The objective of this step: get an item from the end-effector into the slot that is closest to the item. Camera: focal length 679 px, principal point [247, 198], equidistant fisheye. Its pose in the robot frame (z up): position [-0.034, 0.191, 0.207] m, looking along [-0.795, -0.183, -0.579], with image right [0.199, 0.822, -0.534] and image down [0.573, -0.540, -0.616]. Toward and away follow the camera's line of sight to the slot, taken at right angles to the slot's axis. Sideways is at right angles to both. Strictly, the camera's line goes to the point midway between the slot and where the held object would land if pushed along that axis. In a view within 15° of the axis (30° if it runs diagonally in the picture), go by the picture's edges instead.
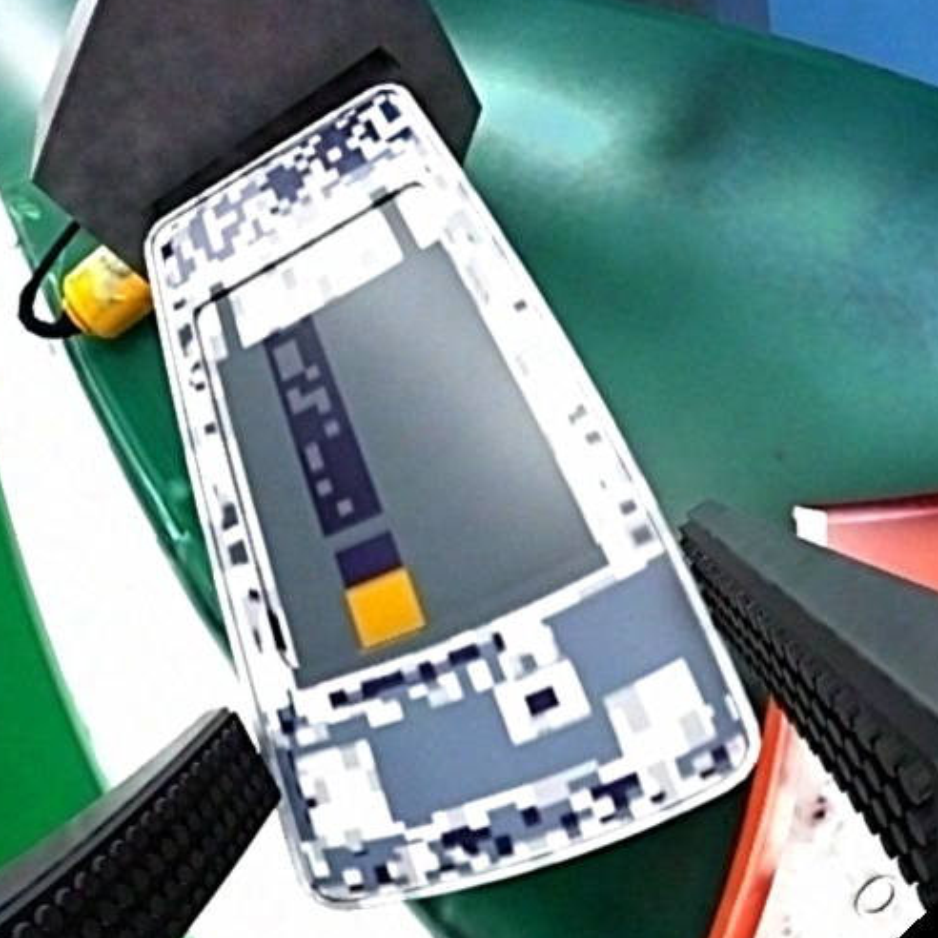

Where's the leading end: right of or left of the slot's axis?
Left

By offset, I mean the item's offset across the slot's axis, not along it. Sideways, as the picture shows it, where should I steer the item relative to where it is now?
Further right

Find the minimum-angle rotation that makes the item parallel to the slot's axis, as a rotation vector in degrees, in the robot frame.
[0, -9, 3]

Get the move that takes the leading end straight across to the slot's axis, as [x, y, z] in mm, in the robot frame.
[0.0, 2.1, -1.0]

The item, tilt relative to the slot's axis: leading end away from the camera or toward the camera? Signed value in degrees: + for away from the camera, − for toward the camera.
-9

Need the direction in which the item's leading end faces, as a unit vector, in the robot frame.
[-0.99, 0.05, 0.15]

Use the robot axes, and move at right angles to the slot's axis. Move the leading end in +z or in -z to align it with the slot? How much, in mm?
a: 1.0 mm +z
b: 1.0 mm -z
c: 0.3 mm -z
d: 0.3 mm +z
b

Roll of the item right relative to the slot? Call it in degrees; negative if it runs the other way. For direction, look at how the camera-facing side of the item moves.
1

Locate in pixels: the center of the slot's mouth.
[269, 141]

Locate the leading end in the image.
[269, 161]

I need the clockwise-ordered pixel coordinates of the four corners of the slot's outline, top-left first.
[138, 212], [386, 41], [403, 69], [161, 234]

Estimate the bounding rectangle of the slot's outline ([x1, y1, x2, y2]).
[138, 41, 403, 234]

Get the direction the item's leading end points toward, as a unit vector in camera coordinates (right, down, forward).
[-0.24, -0.69, 0.69]

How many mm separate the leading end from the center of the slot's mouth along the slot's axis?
9.6 mm

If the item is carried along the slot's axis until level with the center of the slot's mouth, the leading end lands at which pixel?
[261, 143]

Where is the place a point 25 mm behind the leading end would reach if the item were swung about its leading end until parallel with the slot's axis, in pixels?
[293, 219]
